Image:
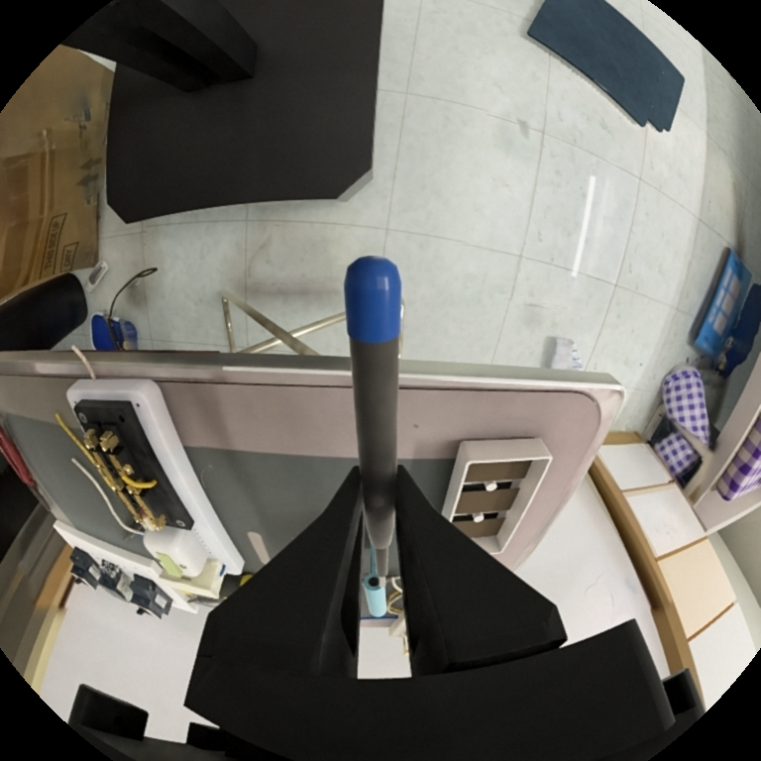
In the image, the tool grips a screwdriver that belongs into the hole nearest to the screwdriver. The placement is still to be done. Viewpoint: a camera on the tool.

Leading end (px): (382, 586)
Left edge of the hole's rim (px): (368, 582)
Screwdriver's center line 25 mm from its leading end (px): (382, 574)
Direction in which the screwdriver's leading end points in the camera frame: [0.02, 0.81, 0.59]
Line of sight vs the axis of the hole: 24°
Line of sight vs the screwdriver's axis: 17°
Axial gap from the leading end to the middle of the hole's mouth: 3 mm
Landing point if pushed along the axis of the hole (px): (382, 588)
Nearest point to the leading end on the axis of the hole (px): (373, 579)
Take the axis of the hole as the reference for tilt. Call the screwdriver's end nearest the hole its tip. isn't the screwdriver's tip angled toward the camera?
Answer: no
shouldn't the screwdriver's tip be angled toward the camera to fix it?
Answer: yes
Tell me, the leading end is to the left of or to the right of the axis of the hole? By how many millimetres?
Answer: 5 mm right
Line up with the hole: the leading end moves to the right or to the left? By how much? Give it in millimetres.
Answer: 5 mm left
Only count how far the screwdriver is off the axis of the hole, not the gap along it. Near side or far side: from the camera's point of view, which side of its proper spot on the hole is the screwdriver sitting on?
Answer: Near side
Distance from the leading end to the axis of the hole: 8 mm
